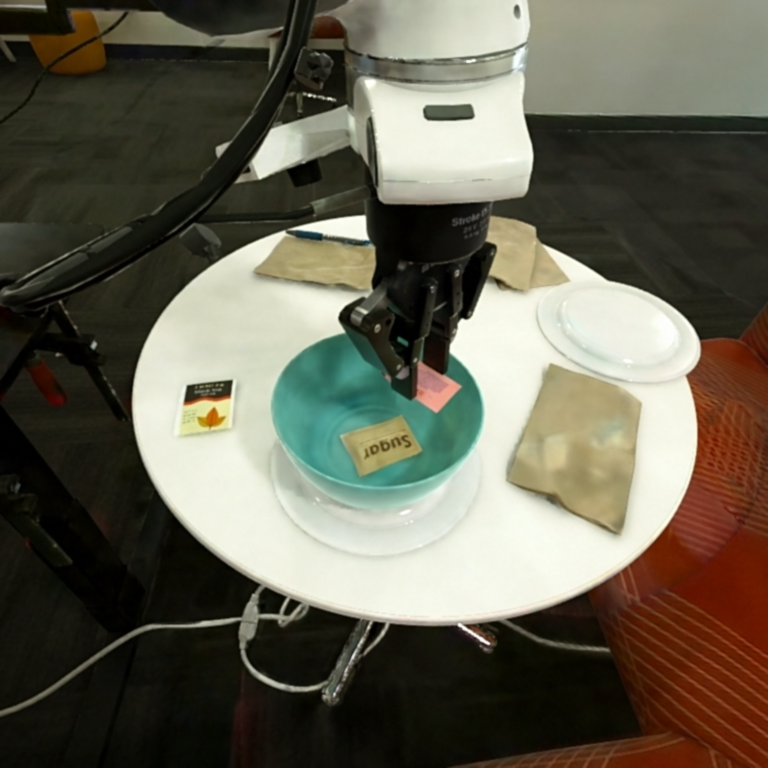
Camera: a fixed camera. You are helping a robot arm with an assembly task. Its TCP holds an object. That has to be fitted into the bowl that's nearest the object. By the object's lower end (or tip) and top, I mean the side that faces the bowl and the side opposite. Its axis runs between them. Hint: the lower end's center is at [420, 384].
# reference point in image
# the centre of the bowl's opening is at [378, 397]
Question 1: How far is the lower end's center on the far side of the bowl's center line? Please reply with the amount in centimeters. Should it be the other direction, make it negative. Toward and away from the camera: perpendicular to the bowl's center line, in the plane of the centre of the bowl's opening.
0.85
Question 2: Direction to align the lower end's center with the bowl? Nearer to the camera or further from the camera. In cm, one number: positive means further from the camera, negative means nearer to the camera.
-0.85
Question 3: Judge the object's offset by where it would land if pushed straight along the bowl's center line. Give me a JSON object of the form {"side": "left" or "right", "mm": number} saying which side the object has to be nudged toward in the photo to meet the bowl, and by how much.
{"side": "left", "mm": 32.8}
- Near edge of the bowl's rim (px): [367, 487]
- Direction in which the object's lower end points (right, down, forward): [-0.03, 0.69, 0.72]
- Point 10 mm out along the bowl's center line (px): [378, 389]
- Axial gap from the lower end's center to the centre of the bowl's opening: 0.99 cm
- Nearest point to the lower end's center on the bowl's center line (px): [378, 389]
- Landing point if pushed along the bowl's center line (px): [419, 393]
